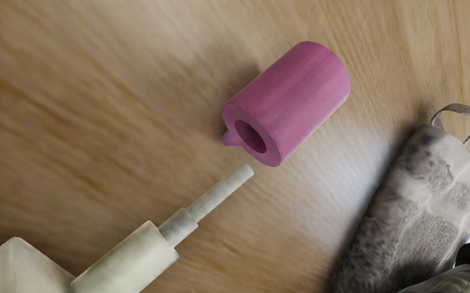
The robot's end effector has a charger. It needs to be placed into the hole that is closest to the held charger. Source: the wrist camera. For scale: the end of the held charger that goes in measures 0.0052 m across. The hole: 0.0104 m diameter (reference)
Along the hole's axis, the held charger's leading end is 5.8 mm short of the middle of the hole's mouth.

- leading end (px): x=248, y=168
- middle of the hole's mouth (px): x=250, y=136
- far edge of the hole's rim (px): x=245, y=142
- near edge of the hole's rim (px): x=255, y=130
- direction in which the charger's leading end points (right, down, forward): [0.75, -0.60, 0.29]
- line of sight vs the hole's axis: 69°
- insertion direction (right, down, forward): [0.70, -0.64, 0.31]
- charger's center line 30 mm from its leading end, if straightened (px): x=143, y=268
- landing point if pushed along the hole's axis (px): x=265, y=151

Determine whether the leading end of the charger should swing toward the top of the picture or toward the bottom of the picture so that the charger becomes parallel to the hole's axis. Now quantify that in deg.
up, 4°

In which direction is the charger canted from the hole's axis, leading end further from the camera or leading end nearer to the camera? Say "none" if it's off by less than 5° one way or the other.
none
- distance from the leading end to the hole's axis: 5.1 mm
